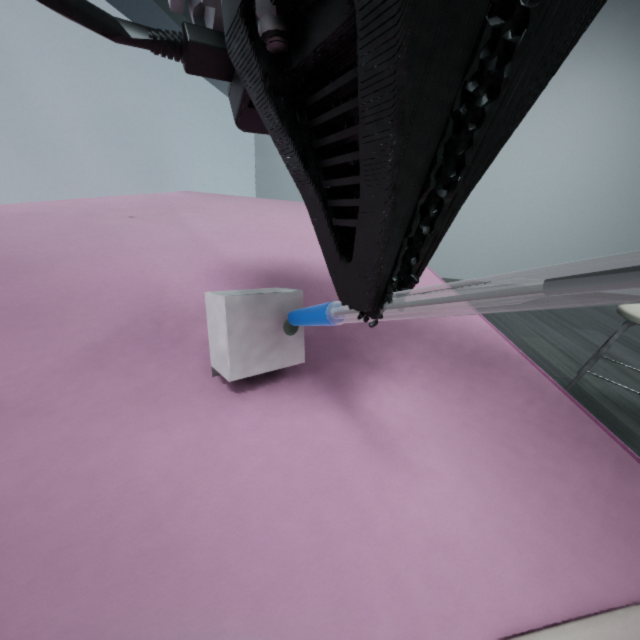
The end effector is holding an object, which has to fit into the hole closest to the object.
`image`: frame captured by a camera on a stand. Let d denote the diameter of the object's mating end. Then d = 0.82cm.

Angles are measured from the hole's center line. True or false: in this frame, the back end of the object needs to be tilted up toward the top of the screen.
False

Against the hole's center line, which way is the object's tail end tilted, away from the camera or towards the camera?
towards

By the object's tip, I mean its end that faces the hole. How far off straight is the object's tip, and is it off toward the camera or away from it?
12°, away from the camera

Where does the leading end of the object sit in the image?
(294, 318)

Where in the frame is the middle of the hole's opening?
(291, 326)

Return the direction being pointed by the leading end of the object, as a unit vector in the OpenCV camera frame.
[-0.46, 0.04, 0.89]

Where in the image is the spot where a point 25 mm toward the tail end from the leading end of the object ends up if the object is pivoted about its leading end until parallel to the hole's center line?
(324, 325)

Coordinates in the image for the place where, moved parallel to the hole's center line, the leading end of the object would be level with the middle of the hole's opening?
(291, 317)
